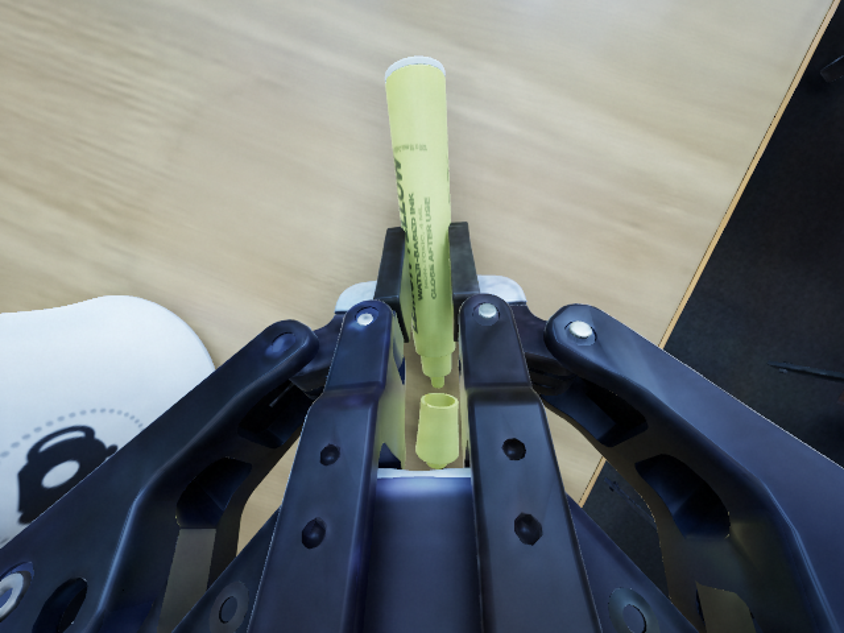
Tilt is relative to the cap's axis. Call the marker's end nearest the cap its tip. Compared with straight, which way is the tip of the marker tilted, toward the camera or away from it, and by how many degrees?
Away from the camera, 13°
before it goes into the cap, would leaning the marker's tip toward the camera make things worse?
no
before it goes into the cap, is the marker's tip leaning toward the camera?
no
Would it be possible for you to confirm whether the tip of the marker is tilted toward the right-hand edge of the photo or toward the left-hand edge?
It is tilted toward the right-hand edge.
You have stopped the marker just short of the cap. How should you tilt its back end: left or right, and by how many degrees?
Right, 6°
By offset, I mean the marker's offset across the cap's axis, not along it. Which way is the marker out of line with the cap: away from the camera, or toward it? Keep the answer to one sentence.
It is out of line away from the camera.
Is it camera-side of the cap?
No.
